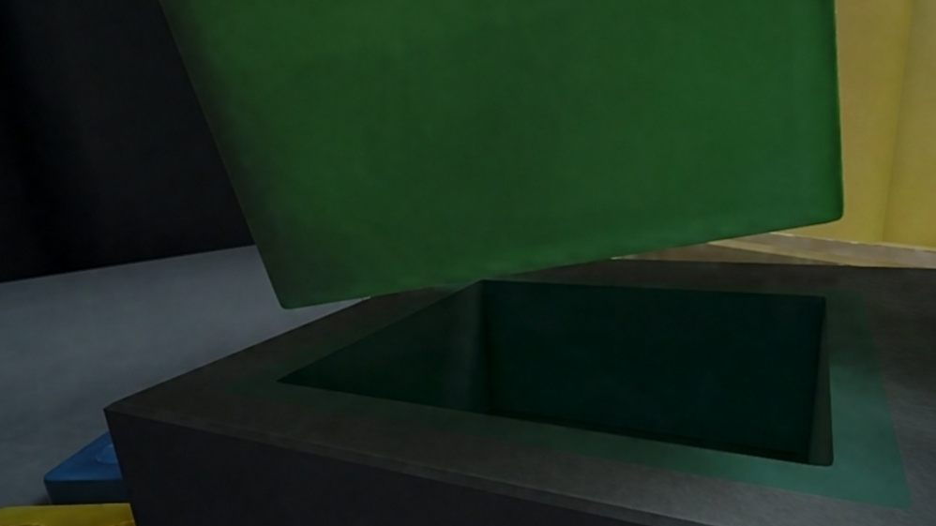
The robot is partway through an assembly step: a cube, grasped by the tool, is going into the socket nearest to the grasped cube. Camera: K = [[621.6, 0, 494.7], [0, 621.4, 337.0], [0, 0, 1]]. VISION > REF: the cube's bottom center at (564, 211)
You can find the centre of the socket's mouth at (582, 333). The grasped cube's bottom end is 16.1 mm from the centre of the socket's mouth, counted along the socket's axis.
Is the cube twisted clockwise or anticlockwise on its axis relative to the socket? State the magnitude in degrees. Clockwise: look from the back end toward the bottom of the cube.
anticlockwise, 9°
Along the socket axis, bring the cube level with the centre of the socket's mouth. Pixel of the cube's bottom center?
(567, 322)
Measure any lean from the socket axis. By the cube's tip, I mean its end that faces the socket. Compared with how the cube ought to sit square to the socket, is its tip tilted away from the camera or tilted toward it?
Away from the camera
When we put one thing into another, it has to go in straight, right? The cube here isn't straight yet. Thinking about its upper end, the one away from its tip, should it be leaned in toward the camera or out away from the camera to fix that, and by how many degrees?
Out away from the camera, 5 degrees.
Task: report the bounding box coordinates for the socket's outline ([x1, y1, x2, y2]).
[272, 279, 834, 468]
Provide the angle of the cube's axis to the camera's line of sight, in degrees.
79°
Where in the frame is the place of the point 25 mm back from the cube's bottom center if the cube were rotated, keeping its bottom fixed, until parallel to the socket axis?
(559, 11)
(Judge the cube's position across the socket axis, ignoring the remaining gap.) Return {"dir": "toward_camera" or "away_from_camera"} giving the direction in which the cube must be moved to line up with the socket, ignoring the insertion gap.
{"dir": "toward_camera"}
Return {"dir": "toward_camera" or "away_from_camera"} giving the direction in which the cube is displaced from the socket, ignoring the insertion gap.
{"dir": "away_from_camera"}
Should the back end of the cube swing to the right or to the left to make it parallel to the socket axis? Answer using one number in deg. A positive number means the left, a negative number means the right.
-10
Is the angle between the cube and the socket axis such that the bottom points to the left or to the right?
right
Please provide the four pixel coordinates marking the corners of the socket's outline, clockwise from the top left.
(272, 381), (481, 279), (825, 296), (834, 468)
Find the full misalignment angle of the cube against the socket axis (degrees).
11°
